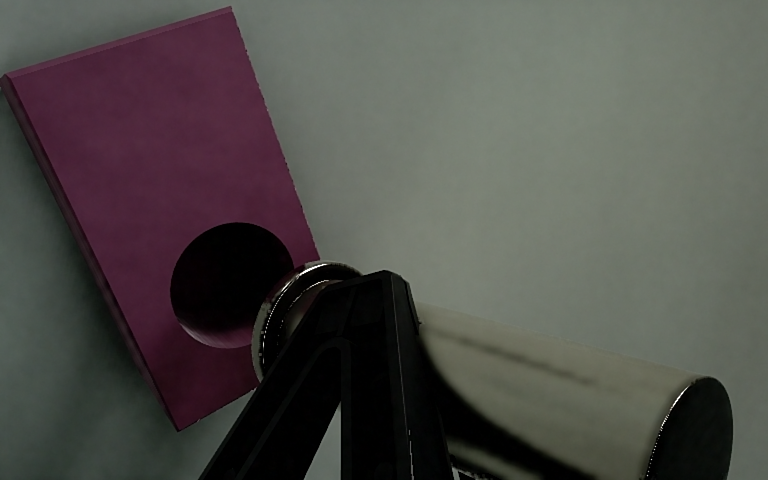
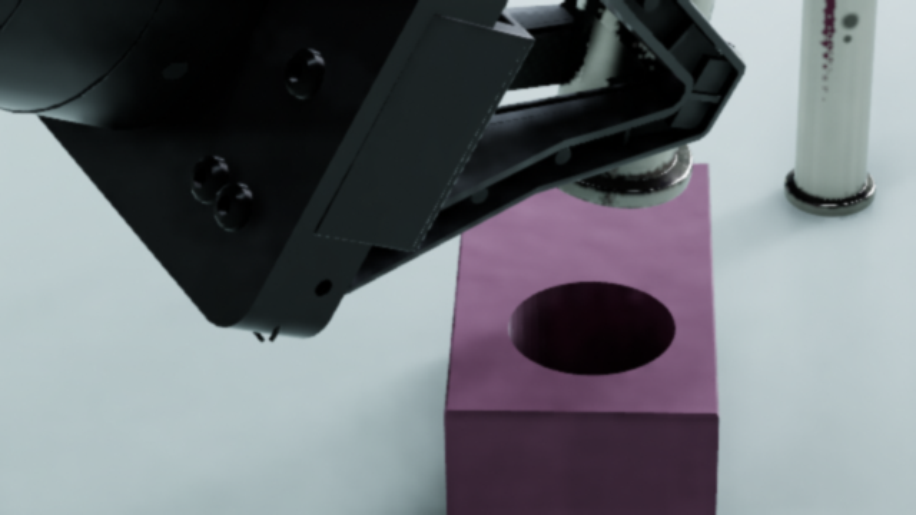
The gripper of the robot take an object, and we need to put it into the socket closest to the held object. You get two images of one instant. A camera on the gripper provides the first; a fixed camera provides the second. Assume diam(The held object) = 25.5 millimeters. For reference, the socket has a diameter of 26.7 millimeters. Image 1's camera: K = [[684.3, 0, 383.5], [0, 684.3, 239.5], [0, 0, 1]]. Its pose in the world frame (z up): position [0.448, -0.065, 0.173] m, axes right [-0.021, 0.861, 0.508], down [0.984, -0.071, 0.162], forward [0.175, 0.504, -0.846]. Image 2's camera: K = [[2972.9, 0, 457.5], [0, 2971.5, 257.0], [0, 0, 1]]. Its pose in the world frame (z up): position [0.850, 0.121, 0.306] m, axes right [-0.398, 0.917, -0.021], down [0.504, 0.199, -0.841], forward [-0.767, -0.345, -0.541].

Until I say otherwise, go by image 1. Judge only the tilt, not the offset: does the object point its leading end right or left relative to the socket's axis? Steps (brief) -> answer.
Leading end at [315, 333]
50 mm back along its center line: [568, 427]
If it were straight, that would be at [510, 461]
The difference has a component of 66.2 px right
At about 7.0 px/mm, that's 66.2 / 7.0 = 9.5 mm
Its back end leans asin(9.5 / 50) = 11° that way, so its leading end points left
So: Left

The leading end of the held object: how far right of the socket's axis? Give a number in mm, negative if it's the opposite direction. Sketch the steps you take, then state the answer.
Leading end at [315, 333], socket at [235, 286]
Gap along the axis ≈ 32.2 mm
Pushed straight in, it lands at [250, 291]
Its miss has a component of 14.5 px right
Scale that way ≈ 4.66 px/mm
Offset = 14.5 / 4.66 = 3.1 mm
So: 3.1

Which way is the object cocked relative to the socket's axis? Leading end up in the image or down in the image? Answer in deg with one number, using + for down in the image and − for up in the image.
1

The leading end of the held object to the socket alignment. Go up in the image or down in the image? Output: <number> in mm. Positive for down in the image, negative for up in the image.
-1.5
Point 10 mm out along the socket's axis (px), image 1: [252, 297]
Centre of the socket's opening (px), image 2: [591, 327]
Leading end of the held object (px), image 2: [608, 162]
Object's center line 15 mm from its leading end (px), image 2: [627, 80]
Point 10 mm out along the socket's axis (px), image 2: [591, 274]
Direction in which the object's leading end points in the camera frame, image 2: [-0.16, 0.80, 0.57]
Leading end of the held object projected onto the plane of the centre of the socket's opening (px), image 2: [606, 336]

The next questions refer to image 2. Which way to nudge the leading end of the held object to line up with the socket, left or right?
Left

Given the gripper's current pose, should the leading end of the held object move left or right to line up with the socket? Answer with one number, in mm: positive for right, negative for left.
-2.4

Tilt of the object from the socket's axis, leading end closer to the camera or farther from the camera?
Farther

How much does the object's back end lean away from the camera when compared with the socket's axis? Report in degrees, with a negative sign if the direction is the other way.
-2
